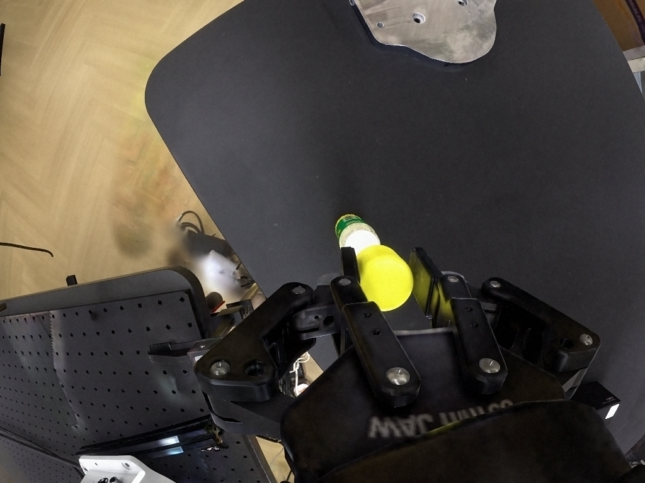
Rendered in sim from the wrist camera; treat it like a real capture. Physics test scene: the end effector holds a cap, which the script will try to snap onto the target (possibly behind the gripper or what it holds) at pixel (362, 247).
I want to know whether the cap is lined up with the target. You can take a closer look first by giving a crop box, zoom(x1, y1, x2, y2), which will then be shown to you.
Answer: zoom(320, 200, 420, 300)
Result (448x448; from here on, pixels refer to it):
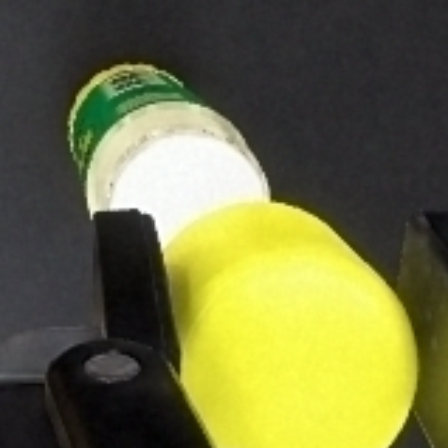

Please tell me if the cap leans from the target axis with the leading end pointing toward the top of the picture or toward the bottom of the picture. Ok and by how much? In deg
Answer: 1° up

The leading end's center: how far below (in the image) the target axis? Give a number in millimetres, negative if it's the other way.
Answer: 8.1
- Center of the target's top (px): x=190, y=213
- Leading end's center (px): x=253, y=313
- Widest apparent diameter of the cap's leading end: 228 px
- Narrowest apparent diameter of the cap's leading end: 215 px
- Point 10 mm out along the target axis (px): x=198, y=225

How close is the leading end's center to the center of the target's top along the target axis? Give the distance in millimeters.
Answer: Can't tell exactly from nearly end-on: roughly 20 to 42 mm. A look from the side would settle it.
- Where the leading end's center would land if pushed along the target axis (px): x=222, y=264
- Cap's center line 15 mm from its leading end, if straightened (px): x=273, y=343
